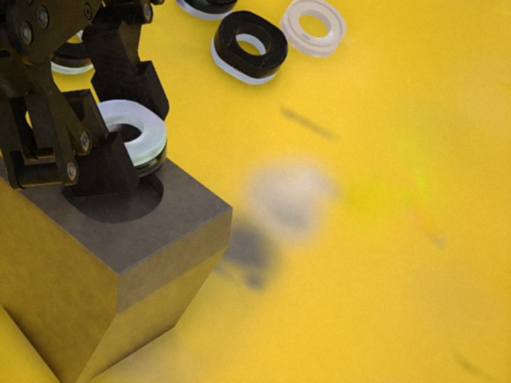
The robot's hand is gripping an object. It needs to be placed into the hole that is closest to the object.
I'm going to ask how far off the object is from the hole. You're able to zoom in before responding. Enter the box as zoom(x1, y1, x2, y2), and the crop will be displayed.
zoom(0, 70, 200, 270)
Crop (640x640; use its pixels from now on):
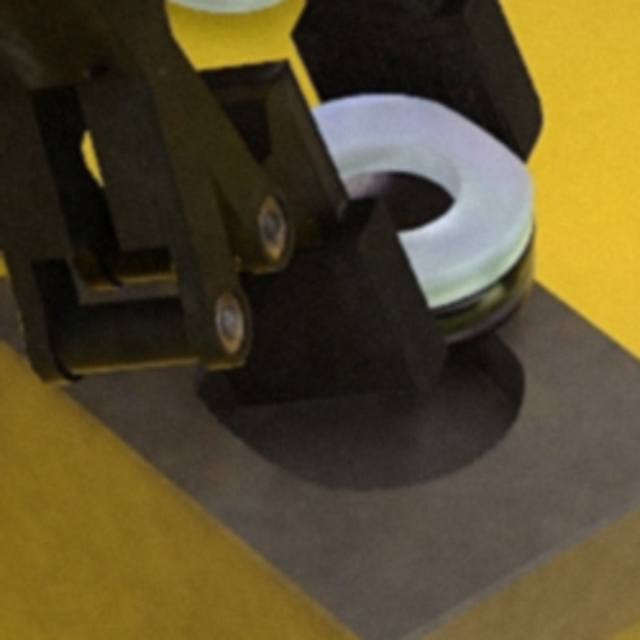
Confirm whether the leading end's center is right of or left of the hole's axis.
Right
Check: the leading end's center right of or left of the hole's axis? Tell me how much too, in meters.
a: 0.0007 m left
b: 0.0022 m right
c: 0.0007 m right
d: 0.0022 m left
b
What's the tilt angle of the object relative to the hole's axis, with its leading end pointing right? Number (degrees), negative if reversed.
3
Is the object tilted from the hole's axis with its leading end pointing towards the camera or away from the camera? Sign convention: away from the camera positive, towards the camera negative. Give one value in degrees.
0
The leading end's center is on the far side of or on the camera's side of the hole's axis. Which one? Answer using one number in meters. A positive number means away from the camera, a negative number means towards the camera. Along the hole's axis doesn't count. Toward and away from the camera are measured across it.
0.0114
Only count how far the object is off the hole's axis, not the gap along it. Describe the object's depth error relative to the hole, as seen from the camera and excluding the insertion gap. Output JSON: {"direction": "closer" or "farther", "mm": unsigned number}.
{"direction": "farther", "mm": 11.4}
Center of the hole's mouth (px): [358, 375]
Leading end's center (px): [387, 267]
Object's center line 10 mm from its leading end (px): [385, 184]
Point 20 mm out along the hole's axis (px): [366, 209]
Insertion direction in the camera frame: [-0.09, 0.74, 0.67]
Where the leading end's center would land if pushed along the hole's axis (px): [386, 295]
